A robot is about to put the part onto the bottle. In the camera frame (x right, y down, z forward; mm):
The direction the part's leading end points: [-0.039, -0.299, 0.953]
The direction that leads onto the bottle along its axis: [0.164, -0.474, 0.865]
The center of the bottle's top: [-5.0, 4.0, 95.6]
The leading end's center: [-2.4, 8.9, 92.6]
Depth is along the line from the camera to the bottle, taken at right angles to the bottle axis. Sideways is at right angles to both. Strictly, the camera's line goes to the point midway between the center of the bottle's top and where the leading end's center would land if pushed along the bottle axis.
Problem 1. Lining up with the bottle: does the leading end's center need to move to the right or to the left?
Left
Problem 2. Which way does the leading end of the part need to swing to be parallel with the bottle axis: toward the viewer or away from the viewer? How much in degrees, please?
Toward, 14°
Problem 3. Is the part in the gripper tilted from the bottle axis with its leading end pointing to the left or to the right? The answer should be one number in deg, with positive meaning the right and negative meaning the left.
-7
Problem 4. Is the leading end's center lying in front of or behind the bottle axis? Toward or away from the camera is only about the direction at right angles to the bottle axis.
Behind
